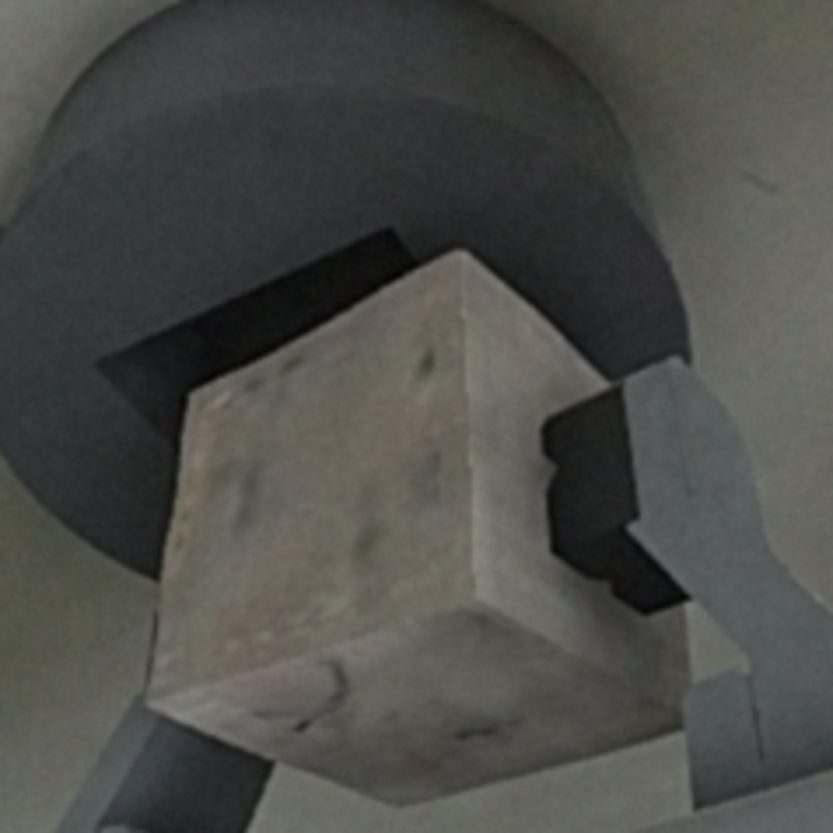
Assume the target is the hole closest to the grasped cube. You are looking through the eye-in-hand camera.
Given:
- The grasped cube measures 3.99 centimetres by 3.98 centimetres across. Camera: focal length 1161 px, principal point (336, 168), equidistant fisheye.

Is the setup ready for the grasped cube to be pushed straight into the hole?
Not yet. Swing the grasped cube's tail end 8 degrees to the near side, pivoting on its leading end. Roll it 10 degrees clockwise, as seen from its tail end. Shift the grasped cube 12 mm left and 8 mm to the far side. Then push it straight in.
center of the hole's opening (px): (326, 412)
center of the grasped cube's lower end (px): (427, 409)
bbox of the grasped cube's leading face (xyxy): [188, 240, 656, 531]
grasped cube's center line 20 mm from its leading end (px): (428, 555)
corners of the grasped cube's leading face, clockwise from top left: (188, 391), (460, 240), (656, 420), (401, 531)
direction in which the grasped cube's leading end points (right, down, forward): [0.04, -0.66, 0.75]
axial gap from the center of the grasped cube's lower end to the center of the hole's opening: 8 mm
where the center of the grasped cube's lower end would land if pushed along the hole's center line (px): (425, 363)
